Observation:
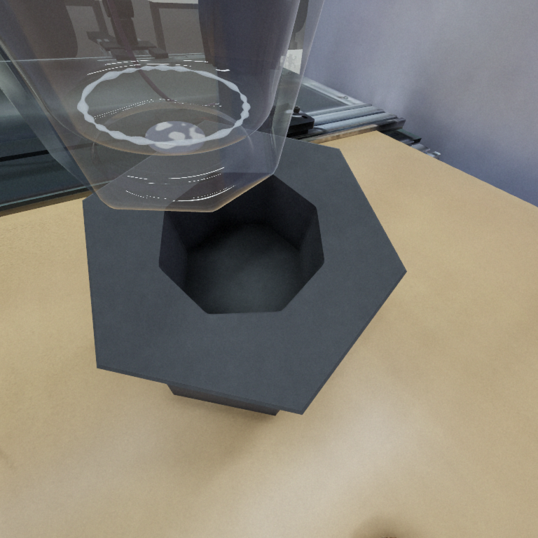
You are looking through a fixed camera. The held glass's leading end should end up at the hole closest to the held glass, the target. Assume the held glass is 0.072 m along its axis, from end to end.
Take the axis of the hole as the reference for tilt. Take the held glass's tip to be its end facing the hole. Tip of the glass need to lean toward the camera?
No
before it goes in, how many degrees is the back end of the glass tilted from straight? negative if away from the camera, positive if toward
-11°
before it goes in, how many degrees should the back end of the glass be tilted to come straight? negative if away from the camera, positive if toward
+11°
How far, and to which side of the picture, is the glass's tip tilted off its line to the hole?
5° to the left
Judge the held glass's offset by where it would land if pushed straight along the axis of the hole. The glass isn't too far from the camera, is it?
Yes, it is.
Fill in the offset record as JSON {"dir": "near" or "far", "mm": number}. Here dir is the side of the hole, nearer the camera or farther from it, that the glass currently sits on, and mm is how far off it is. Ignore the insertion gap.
{"dir": "far", "mm": 9}
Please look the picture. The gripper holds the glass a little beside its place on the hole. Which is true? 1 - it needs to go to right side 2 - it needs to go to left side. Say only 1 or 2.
1
